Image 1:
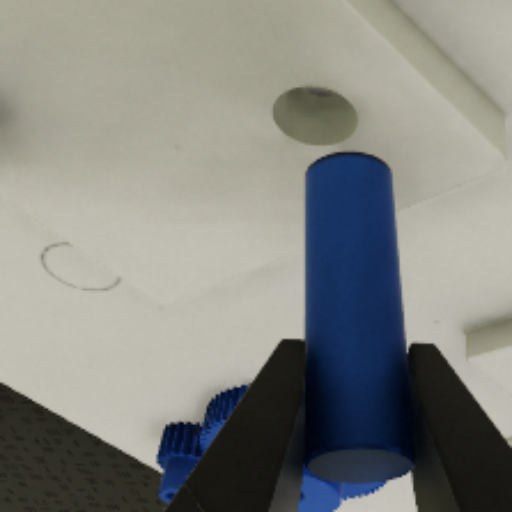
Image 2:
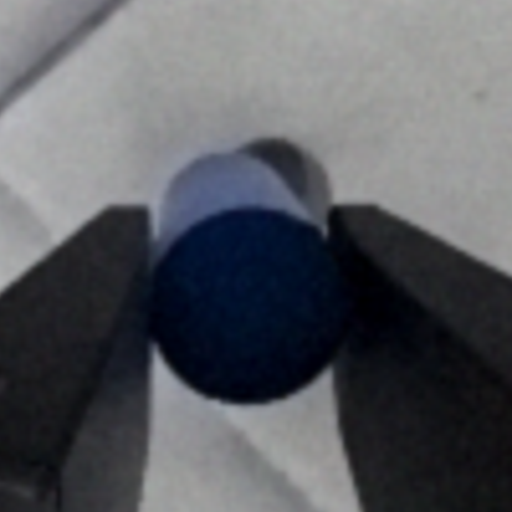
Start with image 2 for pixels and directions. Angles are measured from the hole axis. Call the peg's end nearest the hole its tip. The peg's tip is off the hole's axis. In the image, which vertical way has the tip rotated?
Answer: Down

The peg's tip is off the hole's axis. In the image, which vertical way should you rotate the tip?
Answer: Up

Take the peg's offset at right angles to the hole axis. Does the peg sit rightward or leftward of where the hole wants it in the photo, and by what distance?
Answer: Leftward, 8 mm

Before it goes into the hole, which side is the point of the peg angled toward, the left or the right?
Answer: It's angled toward the right.

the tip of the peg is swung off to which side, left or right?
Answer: right
